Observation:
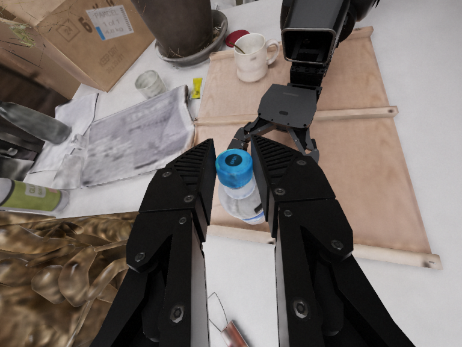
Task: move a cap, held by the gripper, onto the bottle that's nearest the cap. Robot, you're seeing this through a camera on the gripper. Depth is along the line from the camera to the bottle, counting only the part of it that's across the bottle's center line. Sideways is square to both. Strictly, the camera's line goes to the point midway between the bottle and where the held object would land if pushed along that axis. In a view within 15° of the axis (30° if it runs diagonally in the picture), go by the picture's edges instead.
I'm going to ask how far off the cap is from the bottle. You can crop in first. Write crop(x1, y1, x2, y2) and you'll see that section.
crop(180, 130, 280, 230)
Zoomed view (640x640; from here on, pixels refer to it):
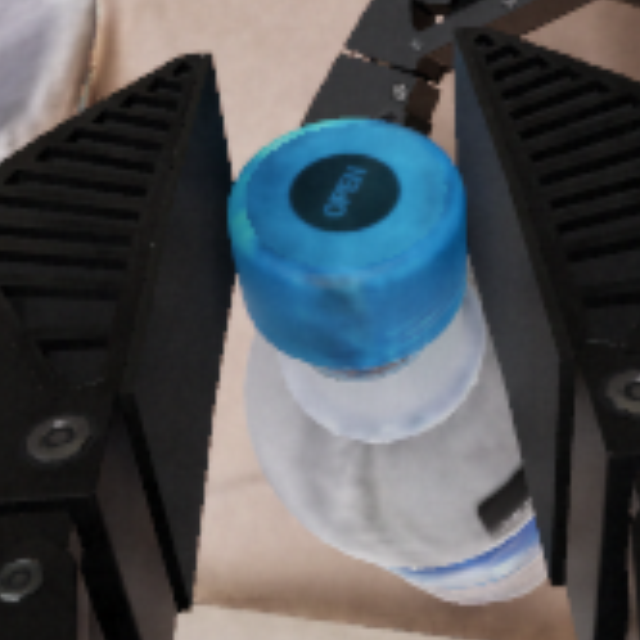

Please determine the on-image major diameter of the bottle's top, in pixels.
171 px

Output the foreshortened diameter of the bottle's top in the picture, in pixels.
157 px

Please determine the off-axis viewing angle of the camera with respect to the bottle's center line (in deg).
22.1°

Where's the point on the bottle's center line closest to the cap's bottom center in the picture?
(349, 285)

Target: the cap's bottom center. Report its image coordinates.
(353, 279)

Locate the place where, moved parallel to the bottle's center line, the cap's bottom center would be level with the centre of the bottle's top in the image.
(364, 299)

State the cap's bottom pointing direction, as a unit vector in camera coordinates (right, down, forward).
[0.09, 0.65, 0.76]

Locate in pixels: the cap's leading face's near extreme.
(407, 359)

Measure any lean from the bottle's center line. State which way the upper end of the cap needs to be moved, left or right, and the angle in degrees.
Left, 14.7 degrees

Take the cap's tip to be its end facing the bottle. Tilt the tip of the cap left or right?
Right

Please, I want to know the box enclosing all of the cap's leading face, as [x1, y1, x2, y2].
[242, 200, 465, 371]

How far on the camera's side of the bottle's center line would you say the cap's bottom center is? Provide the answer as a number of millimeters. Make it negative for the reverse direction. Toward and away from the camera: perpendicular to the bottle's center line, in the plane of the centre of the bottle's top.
0

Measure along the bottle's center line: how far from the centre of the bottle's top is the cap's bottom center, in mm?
8 mm

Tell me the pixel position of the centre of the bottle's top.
(361, 305)

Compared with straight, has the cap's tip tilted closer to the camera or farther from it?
Closer to the camera.
